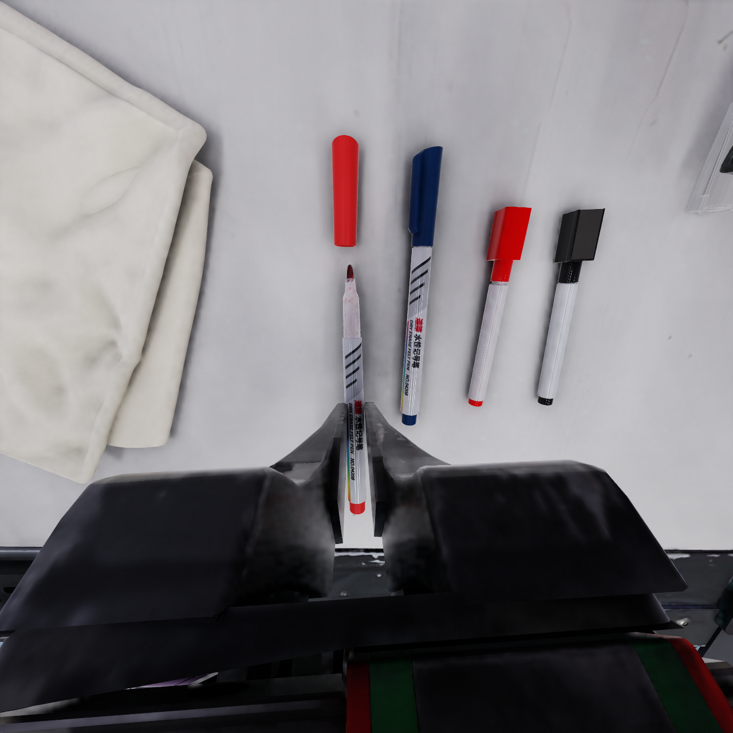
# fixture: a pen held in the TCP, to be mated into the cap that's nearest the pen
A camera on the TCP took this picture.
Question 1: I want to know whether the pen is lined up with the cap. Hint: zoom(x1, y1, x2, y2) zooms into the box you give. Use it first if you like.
zoom(290, 210, 410, 330)
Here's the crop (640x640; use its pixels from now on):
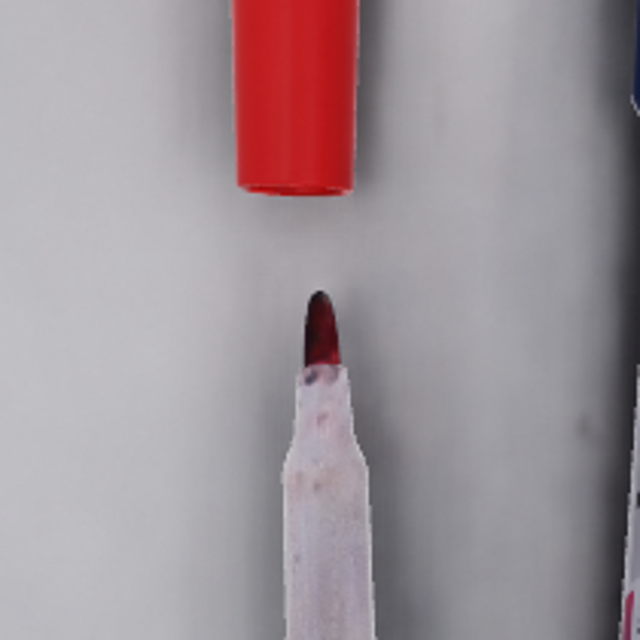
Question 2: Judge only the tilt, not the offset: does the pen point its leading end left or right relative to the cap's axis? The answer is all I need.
Left
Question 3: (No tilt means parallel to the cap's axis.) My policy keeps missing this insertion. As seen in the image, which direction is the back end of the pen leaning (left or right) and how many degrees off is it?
Right, 2 degrees
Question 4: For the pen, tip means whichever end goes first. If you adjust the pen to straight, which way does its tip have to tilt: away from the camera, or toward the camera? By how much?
Toward the camera, 10 degrees
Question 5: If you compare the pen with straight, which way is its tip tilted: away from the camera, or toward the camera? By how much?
Away from the camera, 10 degrees
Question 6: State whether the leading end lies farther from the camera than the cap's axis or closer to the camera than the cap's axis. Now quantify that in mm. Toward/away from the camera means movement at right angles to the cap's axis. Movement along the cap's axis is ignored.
Hard to tell from this view: somewhere between 4.0 mm closer and 8.0 mm farther. A closer look or another angle would help.
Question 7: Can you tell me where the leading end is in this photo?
[319, 291]
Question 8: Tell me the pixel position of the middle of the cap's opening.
[294, 191]
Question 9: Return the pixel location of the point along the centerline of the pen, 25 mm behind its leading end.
[328, 564]
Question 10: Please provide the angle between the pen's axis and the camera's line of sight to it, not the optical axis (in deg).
78 degrees
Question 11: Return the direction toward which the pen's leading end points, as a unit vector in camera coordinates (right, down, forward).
[-0.02, -0.99, -0.17]
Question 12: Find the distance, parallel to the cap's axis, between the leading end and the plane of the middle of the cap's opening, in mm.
8.7 mm
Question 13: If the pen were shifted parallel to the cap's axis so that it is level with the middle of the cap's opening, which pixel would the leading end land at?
[320, 189]
